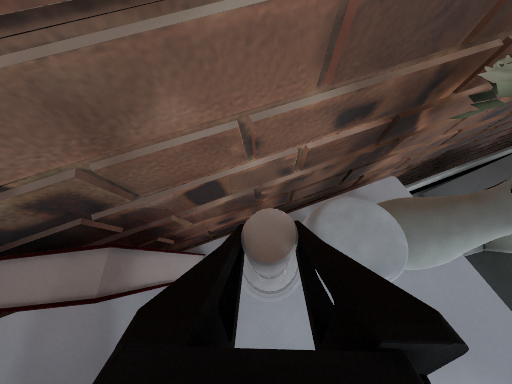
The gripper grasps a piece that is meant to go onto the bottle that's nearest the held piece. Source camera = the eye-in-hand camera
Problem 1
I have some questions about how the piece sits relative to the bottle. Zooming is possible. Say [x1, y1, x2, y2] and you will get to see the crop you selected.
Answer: [210, 200, 320, 310]
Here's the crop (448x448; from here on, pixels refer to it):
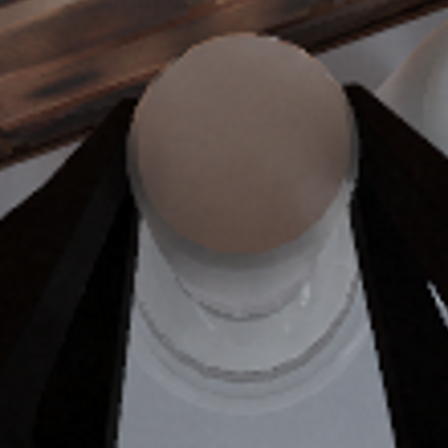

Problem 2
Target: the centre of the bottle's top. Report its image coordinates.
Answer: [241, 224]

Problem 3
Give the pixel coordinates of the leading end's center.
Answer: [240, 188]

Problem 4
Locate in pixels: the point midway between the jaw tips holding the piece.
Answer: [239, 118]

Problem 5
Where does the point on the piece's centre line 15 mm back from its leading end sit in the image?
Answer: [241, 164]

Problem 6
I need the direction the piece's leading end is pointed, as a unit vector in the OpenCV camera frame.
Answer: [0.06, 0.56, 0.82]

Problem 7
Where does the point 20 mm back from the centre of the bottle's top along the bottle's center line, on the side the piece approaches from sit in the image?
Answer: [241, 220]

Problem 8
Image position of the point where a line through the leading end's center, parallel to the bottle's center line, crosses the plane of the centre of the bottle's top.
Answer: [240, 192]

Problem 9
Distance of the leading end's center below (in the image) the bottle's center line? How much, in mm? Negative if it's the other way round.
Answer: -6

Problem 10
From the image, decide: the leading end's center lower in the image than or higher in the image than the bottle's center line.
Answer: Higher

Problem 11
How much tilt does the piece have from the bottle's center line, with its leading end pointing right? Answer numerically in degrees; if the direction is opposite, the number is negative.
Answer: -0.7

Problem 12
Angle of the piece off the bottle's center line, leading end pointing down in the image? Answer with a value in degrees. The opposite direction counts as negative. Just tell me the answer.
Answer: +10.0
